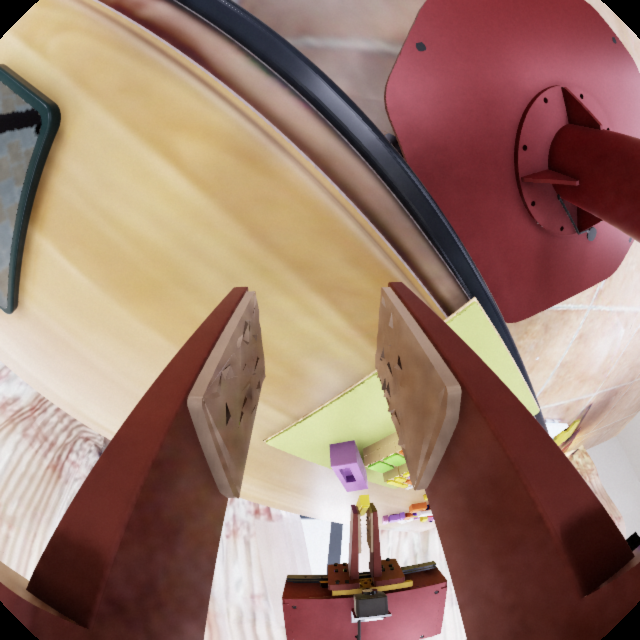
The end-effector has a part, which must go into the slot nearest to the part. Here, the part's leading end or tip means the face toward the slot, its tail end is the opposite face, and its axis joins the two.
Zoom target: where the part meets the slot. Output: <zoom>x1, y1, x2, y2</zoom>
<zoom>310, 440, 410, 540</zoom>
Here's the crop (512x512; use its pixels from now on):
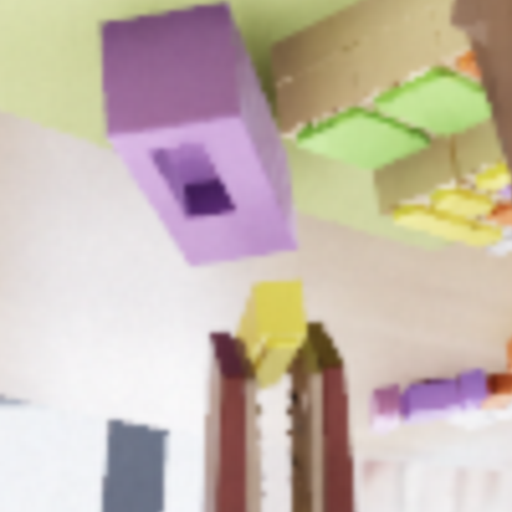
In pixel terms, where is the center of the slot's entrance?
(194, 183)
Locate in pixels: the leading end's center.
(266, 308)
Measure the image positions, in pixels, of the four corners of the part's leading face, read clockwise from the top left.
(253, 282), (301, 278), (277, 330), (234, 333)
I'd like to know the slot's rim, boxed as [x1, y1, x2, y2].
[146, 142, 237, 219]
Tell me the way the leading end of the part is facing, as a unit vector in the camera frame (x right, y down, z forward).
[-0.03, -0.62, 0.79]
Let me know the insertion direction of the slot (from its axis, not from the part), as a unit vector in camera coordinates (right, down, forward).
[-0.03, -0.60, 0.80]
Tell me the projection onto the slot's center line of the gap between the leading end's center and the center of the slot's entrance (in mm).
18.1
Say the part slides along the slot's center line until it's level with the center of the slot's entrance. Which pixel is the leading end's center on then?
(255, 215)
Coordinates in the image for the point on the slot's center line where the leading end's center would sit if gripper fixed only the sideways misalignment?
(203, 281)
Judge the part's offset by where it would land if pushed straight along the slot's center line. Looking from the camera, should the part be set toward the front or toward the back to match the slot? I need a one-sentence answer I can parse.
It should be set toward the front.
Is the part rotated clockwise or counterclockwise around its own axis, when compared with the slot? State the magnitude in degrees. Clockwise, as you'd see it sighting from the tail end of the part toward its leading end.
14.9 degrees clockwise
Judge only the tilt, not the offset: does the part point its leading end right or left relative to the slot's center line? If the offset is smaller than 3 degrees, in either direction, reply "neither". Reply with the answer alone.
neither
